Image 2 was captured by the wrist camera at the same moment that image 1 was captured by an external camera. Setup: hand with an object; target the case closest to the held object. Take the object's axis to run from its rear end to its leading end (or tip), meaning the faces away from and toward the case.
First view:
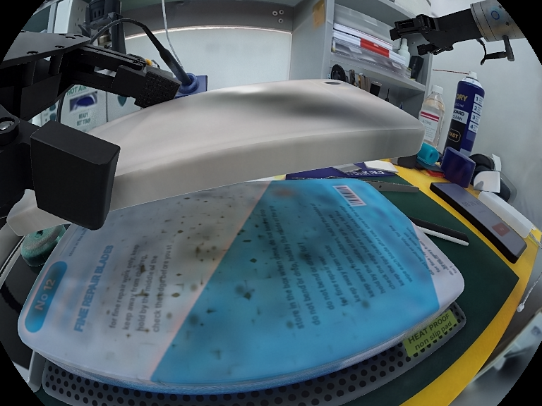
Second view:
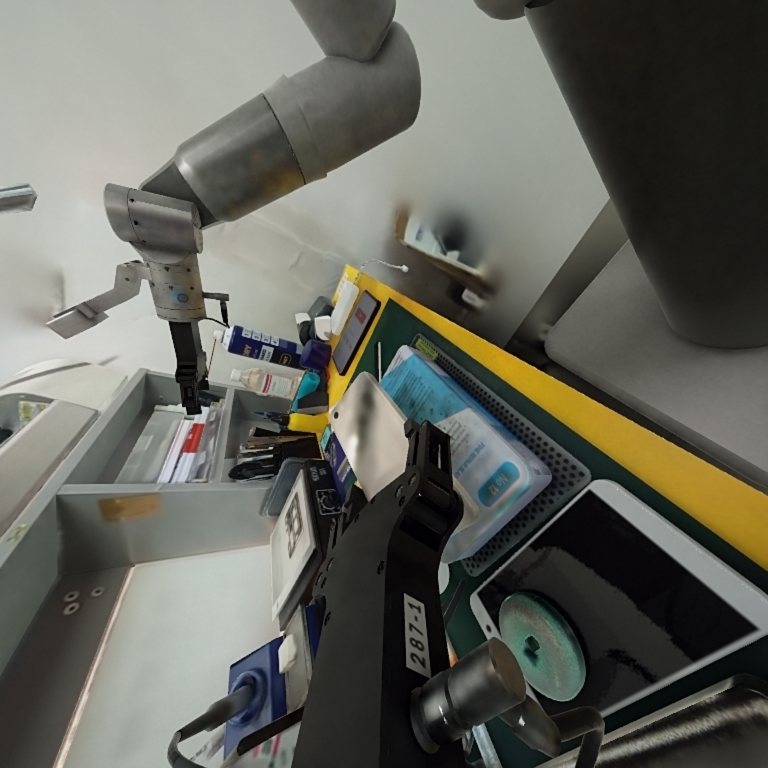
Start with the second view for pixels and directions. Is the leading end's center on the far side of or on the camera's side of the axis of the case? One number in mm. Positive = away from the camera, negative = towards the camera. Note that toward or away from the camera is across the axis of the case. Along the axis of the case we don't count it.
-6
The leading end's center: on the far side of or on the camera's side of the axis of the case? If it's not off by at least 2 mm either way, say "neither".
camera's side
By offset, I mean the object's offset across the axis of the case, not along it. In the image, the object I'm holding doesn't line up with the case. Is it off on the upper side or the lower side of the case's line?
lower
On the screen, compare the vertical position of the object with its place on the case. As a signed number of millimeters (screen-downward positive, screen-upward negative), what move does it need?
-21 mm
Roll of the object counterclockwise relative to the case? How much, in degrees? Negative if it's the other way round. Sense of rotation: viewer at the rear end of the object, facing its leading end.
0
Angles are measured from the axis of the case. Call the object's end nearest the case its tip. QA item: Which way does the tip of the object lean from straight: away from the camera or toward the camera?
The tip leans 14° away from the camera.
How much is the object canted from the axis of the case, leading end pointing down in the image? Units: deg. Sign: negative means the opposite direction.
1
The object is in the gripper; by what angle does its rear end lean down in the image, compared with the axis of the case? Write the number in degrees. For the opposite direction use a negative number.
-1
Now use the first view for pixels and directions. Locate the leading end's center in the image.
(182, 139)
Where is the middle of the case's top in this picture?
(237, 239)
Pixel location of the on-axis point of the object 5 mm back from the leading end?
(178, 126)
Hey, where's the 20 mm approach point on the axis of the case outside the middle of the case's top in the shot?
(235, 195)
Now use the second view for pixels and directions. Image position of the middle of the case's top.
(417, 431)
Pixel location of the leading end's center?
(387, 452)
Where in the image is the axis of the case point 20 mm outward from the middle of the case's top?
(401, 428)
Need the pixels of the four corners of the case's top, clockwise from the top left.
(402, 341), (539, 478), (440, 571), (363, 410)
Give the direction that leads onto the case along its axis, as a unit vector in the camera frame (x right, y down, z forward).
[0.81, 0.21, 0.55]
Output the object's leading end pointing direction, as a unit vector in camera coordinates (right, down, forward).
[0.64, 0.25, 0.72]
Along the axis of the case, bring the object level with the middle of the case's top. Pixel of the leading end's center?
(420, 454)
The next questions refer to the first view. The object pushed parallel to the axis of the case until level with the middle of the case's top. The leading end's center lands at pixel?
(194, 224)
